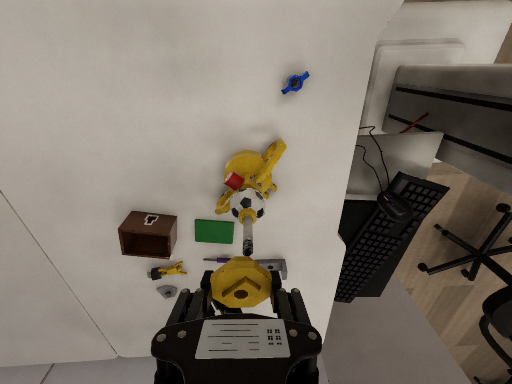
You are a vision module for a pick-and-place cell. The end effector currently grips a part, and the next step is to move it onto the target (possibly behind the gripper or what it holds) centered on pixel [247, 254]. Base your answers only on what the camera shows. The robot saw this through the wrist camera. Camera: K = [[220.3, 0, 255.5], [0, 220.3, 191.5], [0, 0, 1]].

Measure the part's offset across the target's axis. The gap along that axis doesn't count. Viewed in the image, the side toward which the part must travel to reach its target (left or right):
Right
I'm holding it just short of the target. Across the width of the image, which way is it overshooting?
To the left.
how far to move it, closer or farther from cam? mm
closer, 3 mm
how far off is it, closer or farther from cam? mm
farther, 3 mm
